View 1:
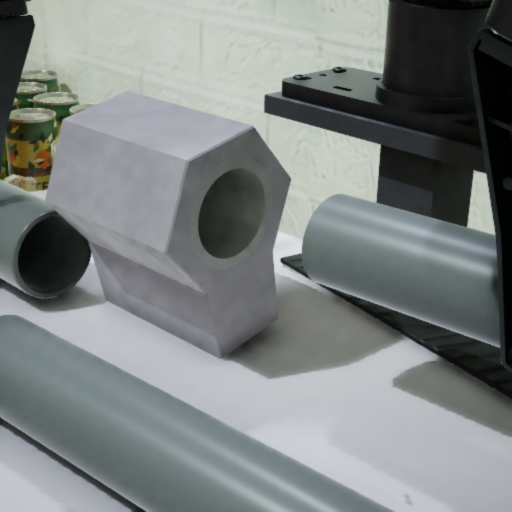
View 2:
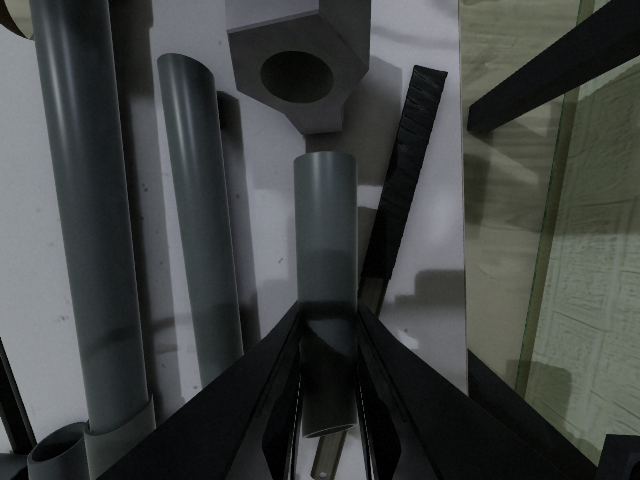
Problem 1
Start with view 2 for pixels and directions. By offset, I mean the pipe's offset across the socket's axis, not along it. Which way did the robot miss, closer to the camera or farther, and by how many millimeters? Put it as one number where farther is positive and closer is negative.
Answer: +2 mm

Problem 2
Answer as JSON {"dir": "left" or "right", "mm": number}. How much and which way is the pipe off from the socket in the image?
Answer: {"dir": "right", "mm": 11}

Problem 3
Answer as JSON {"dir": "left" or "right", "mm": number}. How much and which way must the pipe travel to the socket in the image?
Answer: {"dir": "left", "mm": 11}

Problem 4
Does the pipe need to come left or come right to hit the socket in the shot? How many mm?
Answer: Left, 11 mm
